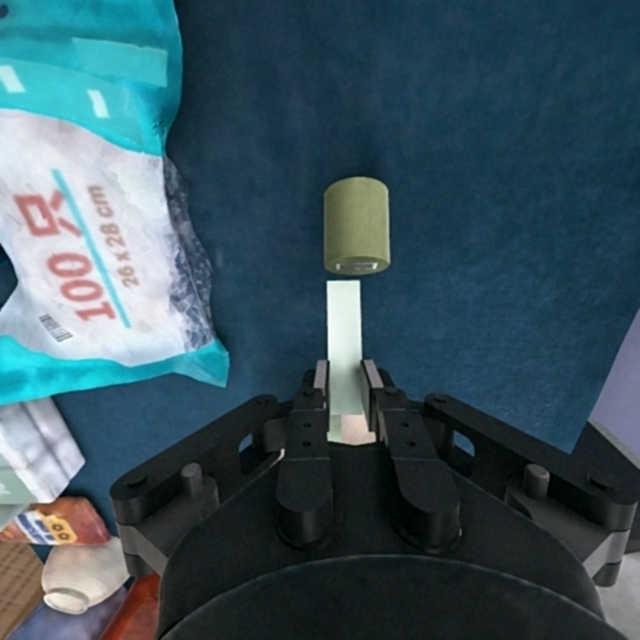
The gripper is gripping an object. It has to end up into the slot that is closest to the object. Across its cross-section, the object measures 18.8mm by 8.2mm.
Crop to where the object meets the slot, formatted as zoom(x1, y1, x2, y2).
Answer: zoom(240, 210, 440, 410)
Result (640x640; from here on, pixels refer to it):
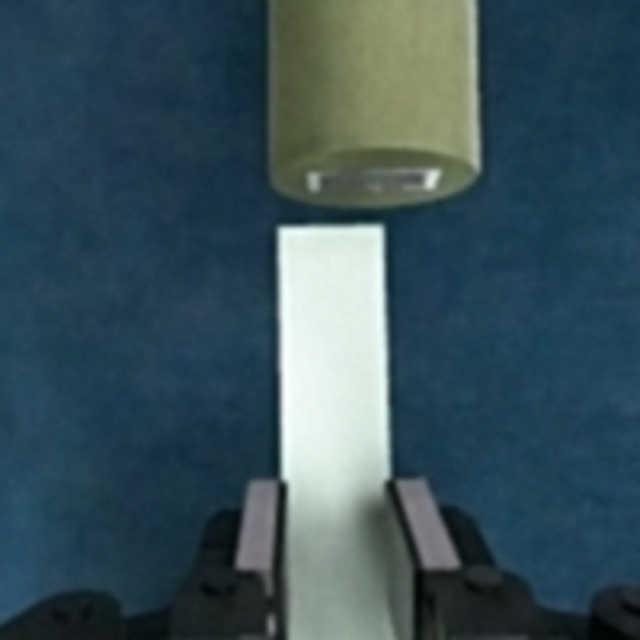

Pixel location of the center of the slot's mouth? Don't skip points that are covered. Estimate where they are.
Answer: [372, 180]

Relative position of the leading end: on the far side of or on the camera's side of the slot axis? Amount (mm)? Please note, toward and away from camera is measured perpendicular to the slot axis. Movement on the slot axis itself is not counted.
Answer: Camera's side, 2.7 mm

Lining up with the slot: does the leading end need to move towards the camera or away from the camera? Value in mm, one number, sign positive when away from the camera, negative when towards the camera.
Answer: 2.7

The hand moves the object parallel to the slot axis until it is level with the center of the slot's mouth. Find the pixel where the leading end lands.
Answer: [329, 177]

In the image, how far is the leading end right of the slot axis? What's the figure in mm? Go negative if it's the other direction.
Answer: -8.2

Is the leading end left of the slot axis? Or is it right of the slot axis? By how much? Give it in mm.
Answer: Left, 8.2 mm

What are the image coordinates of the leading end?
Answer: [329, 231]

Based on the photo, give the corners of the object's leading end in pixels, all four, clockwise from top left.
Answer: [279, 227], [382, 225], [377, 236], [279, 237]

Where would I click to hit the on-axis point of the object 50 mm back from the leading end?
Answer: [335, 502]

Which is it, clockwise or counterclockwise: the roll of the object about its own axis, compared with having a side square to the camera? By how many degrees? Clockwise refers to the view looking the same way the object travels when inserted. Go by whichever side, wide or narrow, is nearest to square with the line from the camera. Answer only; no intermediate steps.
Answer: Clockwise, 4°

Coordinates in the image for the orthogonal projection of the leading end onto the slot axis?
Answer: [373, 234]

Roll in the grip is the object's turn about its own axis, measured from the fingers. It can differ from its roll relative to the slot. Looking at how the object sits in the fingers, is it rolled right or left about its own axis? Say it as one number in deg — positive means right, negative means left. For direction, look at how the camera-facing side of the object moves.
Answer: 1

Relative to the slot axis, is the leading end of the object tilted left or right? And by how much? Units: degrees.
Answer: Left, 1°

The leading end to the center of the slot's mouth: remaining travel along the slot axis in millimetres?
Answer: 10.3 mm
